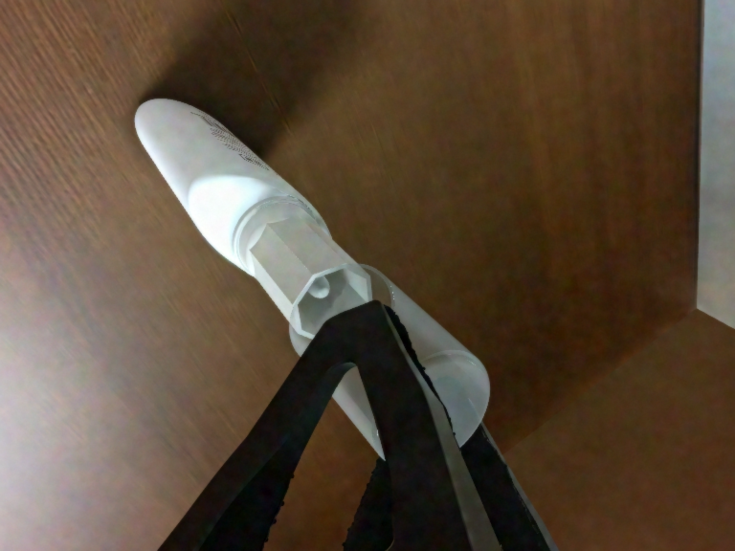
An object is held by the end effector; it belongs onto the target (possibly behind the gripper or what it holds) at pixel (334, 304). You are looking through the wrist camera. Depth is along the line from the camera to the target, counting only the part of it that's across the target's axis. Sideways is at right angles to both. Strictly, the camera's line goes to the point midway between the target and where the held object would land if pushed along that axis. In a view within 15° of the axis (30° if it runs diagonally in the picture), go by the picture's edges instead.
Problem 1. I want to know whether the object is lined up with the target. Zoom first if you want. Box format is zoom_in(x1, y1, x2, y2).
zoom_in(250, 230, 420, 400)
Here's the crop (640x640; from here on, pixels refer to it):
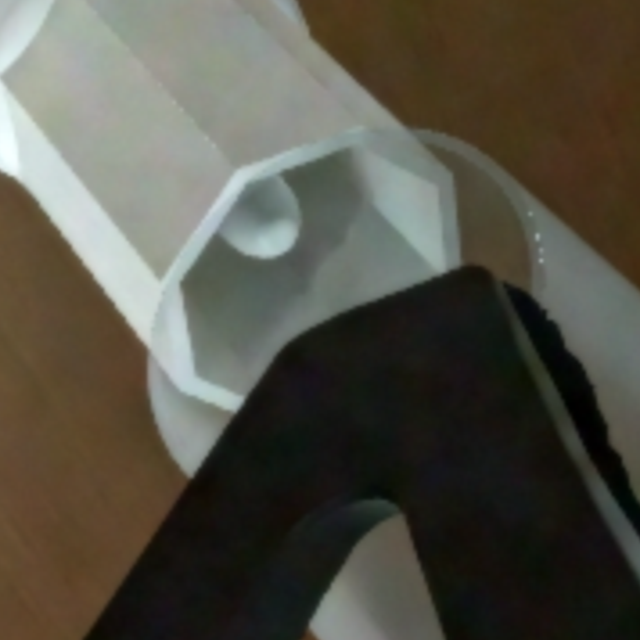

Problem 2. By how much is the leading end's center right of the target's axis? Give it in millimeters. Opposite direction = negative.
0

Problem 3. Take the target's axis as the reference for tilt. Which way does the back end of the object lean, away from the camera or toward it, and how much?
Toward the camera, 4 degrees.

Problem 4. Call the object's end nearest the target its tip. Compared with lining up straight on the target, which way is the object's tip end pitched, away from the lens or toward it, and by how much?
Away from the lens, 4°

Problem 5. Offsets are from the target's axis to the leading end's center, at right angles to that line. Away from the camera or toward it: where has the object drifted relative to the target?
Toward it
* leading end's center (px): (352, 327)
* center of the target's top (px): (317, 281)
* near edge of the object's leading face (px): (231, 192)
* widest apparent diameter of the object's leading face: 438 px
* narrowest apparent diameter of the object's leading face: 342 px
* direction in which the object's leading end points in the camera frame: [-0.46, -0.40, 0.80]
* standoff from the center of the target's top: 8 mm
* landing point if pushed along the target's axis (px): (304, 273)
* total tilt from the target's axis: 5°
